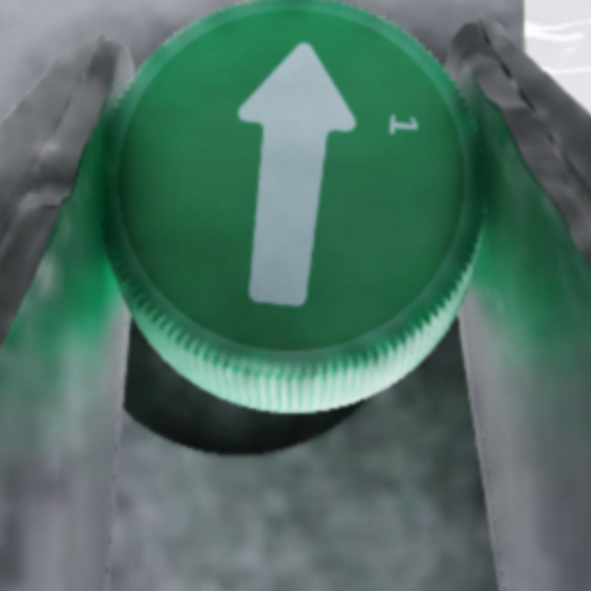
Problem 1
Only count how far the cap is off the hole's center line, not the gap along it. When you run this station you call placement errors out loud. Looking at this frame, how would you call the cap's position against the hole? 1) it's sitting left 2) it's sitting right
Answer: 2
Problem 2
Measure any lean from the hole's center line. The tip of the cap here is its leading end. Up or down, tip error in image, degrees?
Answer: Down 5°
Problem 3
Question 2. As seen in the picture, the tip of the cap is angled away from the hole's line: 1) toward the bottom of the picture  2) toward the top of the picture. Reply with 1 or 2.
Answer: 1
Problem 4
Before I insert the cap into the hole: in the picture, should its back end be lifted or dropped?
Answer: Dropped
